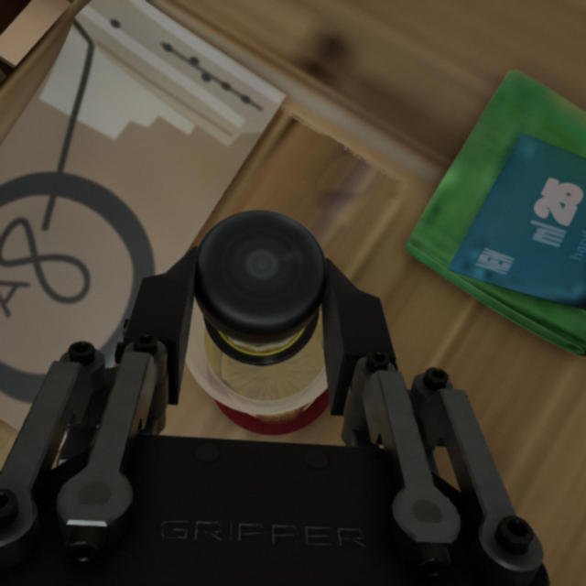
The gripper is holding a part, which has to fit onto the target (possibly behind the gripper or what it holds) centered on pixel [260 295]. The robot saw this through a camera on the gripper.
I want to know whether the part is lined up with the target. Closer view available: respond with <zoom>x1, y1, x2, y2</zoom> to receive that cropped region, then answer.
<zoom>190, 200, 380, 390</zoom>
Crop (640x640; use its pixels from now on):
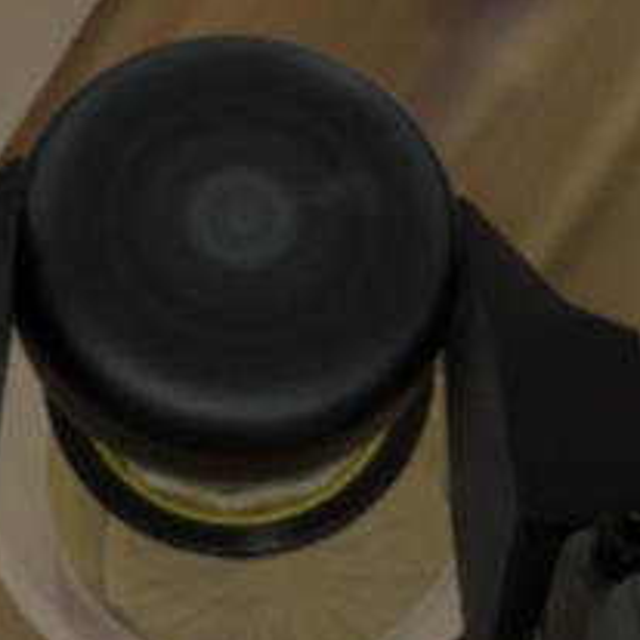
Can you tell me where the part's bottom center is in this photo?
[231, 278]
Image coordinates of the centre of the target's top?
[237, 323]
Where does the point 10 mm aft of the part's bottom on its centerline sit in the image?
[239, 233]
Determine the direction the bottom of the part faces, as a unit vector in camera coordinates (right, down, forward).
[-0.11, 0.38, 0.92]
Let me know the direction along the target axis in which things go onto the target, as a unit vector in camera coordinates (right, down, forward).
[-0.01, 0.23, 0.97]
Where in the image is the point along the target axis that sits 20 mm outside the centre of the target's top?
[229, 274]
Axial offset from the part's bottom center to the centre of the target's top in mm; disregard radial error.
Can't tell exactly from nearly end-on: about 8 to 30 mm. A side view would help.
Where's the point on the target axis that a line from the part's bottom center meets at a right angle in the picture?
[230, 282]
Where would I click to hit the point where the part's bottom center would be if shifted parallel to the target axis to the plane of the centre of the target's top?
[239, 319]
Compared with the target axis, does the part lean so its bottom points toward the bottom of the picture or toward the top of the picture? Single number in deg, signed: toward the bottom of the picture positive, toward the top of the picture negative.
9
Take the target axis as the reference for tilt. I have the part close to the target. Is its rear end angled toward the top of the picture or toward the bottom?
Top
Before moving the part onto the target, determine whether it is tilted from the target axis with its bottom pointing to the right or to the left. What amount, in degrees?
6 degrees left
